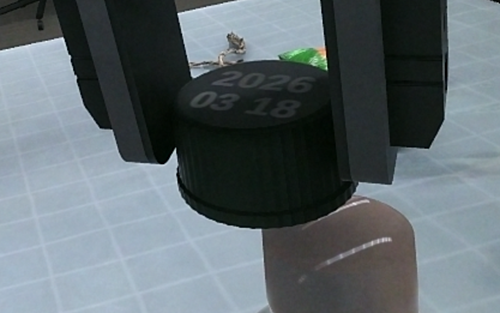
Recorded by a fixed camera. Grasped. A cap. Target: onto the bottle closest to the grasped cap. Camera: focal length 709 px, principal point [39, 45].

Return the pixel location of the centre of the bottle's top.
[335, 229]
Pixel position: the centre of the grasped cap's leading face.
[265, 176]
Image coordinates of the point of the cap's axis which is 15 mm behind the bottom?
[254, 101]
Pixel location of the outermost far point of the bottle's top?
[328, 192]
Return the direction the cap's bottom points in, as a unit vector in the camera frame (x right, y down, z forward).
[0.22, 0.91, 0.34]
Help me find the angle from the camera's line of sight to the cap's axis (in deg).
57 degrees
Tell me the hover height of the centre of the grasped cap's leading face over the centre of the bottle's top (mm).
11.0 mm
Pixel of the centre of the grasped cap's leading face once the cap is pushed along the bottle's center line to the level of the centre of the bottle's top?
[271, 230]
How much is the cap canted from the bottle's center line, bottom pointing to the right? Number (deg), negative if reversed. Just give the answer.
1
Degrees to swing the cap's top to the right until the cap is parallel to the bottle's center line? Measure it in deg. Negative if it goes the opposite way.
1
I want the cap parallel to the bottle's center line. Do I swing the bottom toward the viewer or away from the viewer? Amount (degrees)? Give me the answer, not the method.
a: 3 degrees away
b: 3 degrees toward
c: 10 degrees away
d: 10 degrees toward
b
